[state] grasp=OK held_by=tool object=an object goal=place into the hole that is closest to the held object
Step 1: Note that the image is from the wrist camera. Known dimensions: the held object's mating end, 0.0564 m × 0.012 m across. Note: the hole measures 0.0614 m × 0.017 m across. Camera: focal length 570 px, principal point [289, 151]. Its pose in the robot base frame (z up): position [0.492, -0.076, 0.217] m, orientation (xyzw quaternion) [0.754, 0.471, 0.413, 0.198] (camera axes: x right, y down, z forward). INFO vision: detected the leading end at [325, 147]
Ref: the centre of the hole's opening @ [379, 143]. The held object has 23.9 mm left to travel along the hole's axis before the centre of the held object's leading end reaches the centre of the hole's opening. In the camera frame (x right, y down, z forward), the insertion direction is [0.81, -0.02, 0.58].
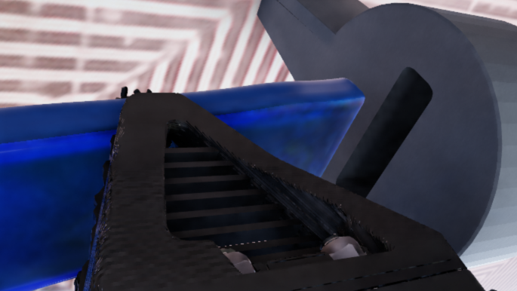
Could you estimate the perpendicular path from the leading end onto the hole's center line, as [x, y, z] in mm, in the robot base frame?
[-2.0, 1.6, 1.3]
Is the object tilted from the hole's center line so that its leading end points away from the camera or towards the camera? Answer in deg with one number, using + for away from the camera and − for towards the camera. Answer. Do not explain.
7
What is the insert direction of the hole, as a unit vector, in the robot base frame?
[0.63, 0.77, 0.00]
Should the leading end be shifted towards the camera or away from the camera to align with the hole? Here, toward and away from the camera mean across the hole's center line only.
Towards
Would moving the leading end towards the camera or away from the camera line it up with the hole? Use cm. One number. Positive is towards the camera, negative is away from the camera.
0.28
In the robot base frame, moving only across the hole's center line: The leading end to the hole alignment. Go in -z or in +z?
+z
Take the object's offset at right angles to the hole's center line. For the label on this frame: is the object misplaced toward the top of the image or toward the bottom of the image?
Bottom
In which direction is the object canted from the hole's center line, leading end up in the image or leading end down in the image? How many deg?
Up, 7°
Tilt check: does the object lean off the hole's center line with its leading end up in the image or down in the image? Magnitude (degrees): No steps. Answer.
Up, 7°
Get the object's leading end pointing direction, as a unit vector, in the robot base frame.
[0.62, 0.77, -0.17]
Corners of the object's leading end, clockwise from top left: [348, 75], [370, 96], [304, 210], [287, 189]
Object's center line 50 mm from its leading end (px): [207, 170]
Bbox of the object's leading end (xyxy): [287, 75, 370, 210]
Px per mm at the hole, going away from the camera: 1.9
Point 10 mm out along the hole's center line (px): [359, 143]
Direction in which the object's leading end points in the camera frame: [0.73, -0.14, 0.67]
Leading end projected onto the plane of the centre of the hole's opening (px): [374, 145]
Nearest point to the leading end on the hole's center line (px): [329, 144]
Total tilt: 10°
